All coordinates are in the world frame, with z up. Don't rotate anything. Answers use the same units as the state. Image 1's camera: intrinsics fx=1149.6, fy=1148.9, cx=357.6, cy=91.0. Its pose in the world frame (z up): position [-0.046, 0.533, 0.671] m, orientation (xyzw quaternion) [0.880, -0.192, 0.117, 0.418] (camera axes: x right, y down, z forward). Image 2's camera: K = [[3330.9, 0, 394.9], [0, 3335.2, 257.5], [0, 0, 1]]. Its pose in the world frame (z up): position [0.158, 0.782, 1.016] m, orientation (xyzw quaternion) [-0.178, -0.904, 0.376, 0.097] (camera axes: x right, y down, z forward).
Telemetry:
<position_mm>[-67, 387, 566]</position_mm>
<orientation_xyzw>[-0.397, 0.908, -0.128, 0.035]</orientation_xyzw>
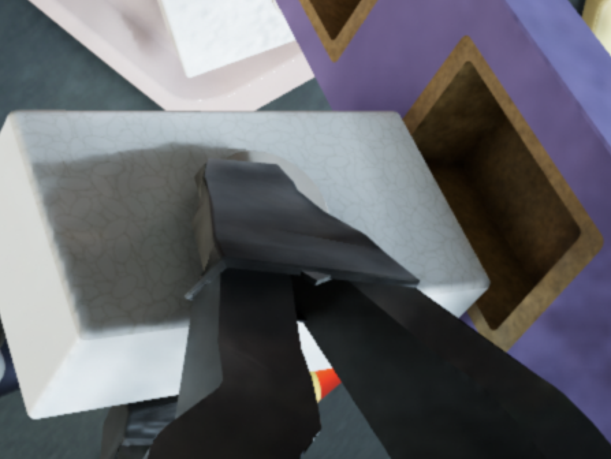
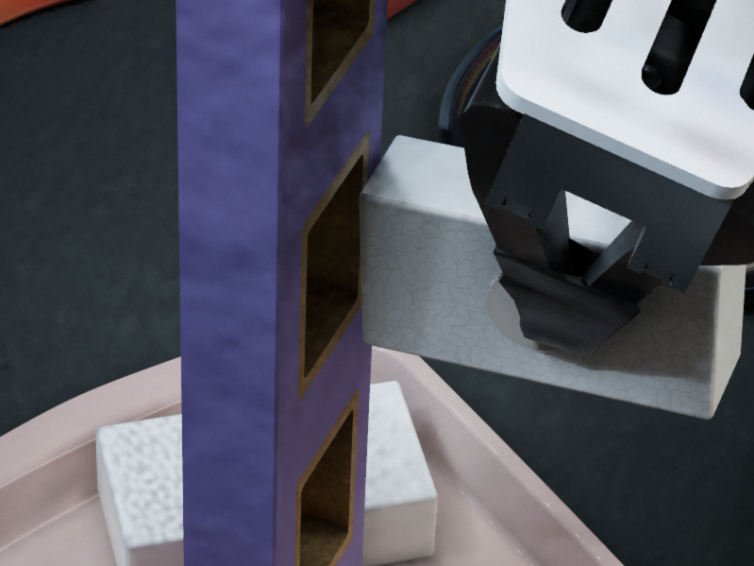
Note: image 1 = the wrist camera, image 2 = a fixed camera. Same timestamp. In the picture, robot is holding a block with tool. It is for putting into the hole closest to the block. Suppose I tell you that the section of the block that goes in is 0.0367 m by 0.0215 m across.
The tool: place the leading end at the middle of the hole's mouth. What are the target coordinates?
[-54, 394, 570]
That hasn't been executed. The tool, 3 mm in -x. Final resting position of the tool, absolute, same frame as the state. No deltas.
[-70, 387, 566]
